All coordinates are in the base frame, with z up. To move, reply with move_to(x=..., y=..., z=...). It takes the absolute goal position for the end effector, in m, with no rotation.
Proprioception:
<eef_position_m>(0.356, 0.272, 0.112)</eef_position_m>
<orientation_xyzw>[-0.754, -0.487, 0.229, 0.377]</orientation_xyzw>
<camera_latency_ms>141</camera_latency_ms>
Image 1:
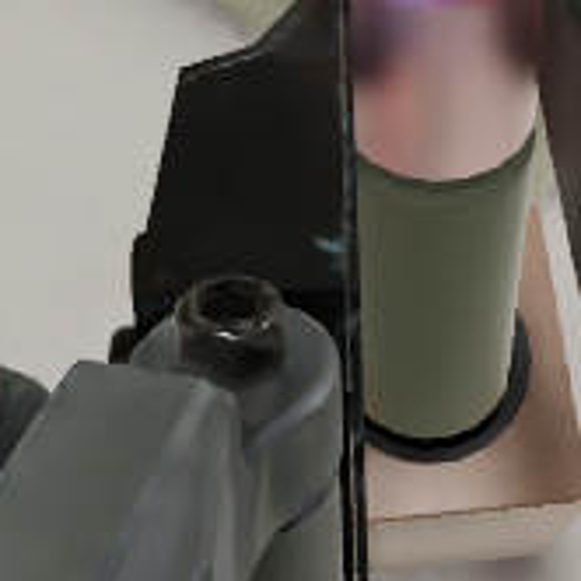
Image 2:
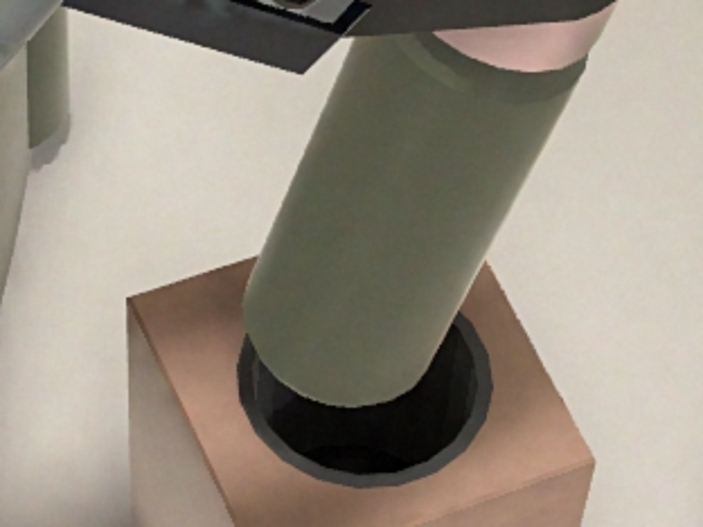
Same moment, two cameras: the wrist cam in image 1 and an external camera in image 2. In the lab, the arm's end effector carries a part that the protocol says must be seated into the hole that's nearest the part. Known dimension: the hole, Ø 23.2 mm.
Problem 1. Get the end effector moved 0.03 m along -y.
move_to(x=0.356, y=0.242, z=0.112)
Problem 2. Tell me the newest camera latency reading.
141 ms
